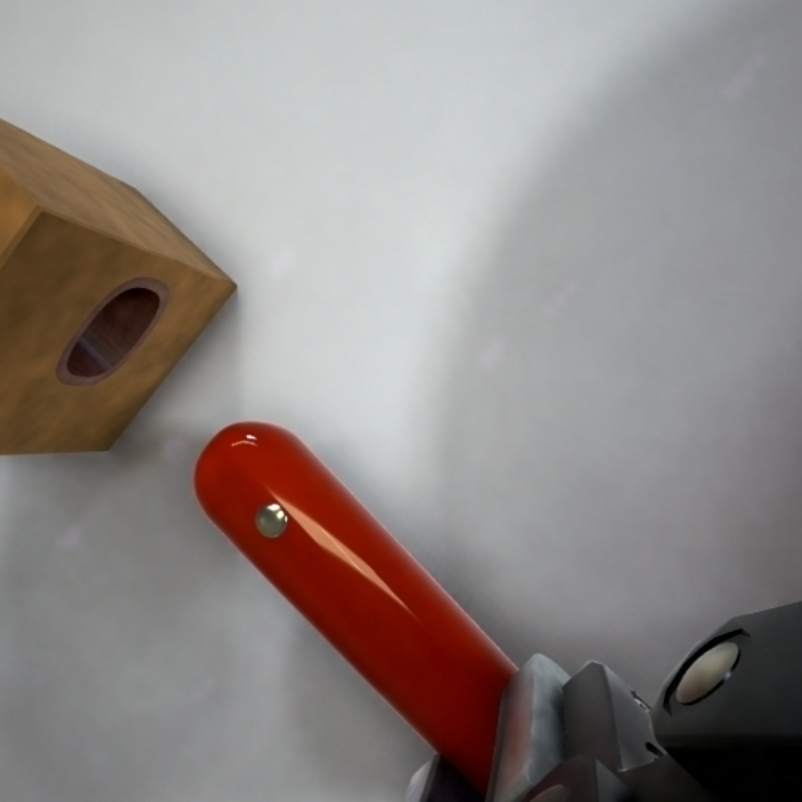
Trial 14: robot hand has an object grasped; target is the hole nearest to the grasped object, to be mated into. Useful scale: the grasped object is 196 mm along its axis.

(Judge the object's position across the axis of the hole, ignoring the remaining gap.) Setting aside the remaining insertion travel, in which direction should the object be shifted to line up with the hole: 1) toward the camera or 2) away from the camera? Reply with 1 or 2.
2
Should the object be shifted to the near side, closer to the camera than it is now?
No
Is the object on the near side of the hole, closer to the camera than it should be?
Yes
